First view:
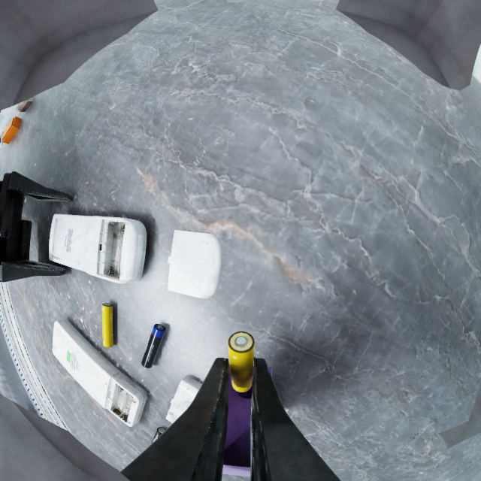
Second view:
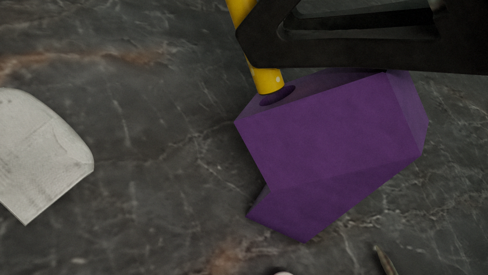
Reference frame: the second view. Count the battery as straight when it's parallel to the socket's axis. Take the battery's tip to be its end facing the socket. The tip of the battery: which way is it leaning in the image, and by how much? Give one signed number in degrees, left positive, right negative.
7.6°

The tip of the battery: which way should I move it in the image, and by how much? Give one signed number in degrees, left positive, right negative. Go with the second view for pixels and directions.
-7.6°

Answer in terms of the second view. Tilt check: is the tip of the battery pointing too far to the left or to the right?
left

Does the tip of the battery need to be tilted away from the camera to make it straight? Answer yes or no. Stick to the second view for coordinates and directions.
no

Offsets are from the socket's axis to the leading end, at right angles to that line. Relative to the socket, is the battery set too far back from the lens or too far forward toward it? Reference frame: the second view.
Too far forward toward the lens, 3.2 mm.

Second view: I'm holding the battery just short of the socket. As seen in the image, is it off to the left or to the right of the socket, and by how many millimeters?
To the left, 0.9 mm
